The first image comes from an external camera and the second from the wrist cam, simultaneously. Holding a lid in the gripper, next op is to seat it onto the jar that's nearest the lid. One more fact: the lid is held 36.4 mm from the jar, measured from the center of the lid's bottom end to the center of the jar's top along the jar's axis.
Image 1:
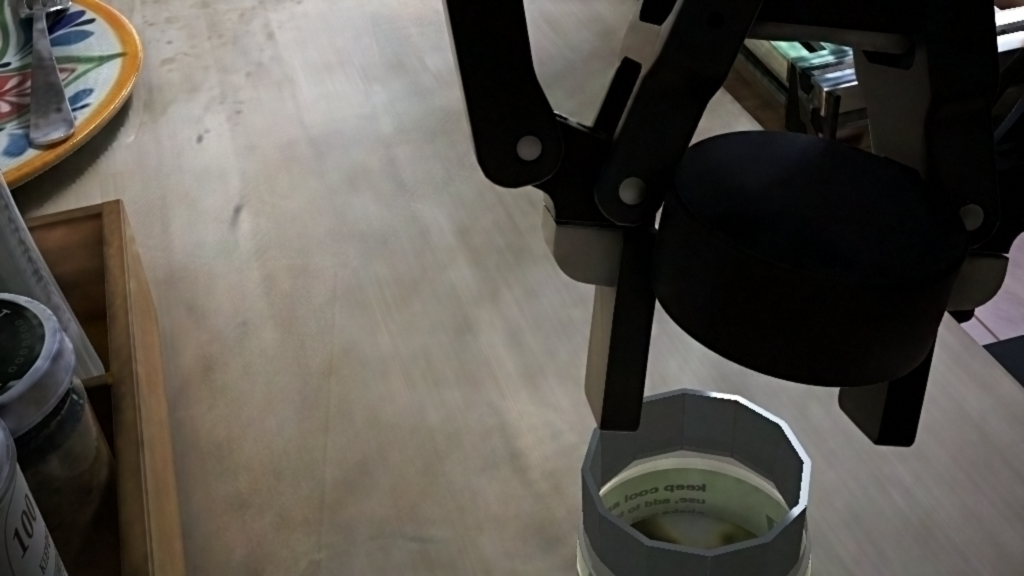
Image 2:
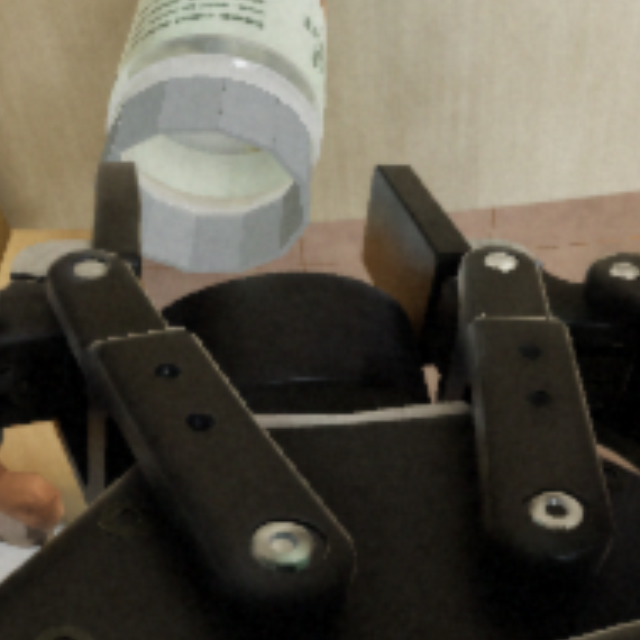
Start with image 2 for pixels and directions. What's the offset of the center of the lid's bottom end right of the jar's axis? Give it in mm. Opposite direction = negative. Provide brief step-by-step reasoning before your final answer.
Leading end at (269, 361), jar at (202, 206)
Gap along the axis ≈ 36.4 mm
Pushed straight on, it lands at (280, 205)
Its miss has a component of 77.8 px right
Scale that way ≈ 5.15 px/mm
Offset = 77.8 / 5.15 = 15.1 mm
=> 15.1
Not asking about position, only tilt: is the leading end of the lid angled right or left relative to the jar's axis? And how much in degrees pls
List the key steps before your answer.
Leading end at (269, 361)
10 mm back along its center line: (276, 412)
If it were straight, that would be at (264, 412)
The difference has a component of 11.1 px right
At about 6.28 px/mm, that's 11.1 / 6.28 = 1.8 mm
Its back end leans asin(1.8 / 10) = 10° that way, so its leading end points left
=> Left, 10°
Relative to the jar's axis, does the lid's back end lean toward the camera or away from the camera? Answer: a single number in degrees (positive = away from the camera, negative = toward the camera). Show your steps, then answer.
Leading end at (269, 361)
10 mm back along its center line: (276, 412)
If it were straight, that would be at (264, 412)
The difference has a component of 0.7 px toward the camera
At about 3.07 px/mm, that's 0.7 / 3.07 = 0.2 mm
Its back end leans asin(0.2 / 10) = 1° that way, so its leading end points away from the camera
=> -1
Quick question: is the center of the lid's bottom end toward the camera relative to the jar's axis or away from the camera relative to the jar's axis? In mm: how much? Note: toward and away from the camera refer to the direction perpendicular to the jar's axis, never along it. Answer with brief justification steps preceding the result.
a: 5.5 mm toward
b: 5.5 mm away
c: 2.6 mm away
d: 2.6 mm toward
Image 2: leading end at (269, 361), jar at (202, 206)
Image 1: leading end at (788, 297), jar at (696, 465)
Let g be the gap along the axis, d the offset away from image 2's camera, and s the offset to the right in image 2
s ≈ 15.1 mm
In image 2 it looks 24.6 mm out along the axis: 0.74 g + 0.67 d - 0.04 s = 24.6
In image 1 it looks 29.6 mm out along the axis: 0.69 g - 0.7 d + 0.18 s = 29.6
Solving: g = 36.4 mm, d = -2.6 mm
=> d
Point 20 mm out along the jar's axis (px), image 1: (700, 386)
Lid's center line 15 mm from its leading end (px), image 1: (811, 224)
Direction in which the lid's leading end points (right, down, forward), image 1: [-0.12, 0.81, 0.58]
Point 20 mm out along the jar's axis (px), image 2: (189, 285)
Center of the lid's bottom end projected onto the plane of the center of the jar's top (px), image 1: (772, 447)
